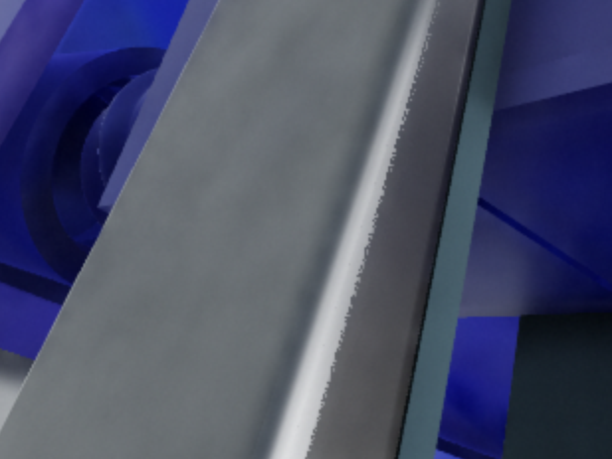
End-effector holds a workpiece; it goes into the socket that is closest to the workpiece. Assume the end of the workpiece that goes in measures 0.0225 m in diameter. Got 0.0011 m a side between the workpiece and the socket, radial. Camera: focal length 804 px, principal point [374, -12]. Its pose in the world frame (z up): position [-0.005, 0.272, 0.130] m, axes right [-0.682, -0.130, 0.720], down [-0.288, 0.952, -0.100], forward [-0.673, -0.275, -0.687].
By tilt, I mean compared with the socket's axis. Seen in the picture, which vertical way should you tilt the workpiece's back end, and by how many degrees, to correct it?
Down, 11°
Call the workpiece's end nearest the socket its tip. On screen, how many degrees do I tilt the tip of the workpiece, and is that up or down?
11°, up
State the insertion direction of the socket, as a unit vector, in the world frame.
[0.00, 0.00, -1.00]
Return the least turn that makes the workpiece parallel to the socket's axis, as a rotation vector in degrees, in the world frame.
[-11, -4, 0]
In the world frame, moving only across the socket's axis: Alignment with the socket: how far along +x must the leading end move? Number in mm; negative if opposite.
-0.4
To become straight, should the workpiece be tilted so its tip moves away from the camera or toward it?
It should be tilted so its tip moves toward the camera.
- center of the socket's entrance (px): [143, 168]
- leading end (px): [153, 169]
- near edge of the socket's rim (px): [52, 159]
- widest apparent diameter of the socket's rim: 196 px
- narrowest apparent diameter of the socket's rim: 166 px
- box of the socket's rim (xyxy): [51, 75, 220, 266]
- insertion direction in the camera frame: [-0.72, 0.10, 0.69]
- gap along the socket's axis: 3.2 mm
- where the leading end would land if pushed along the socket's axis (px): [140, 168]
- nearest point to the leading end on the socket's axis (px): [155, 170]
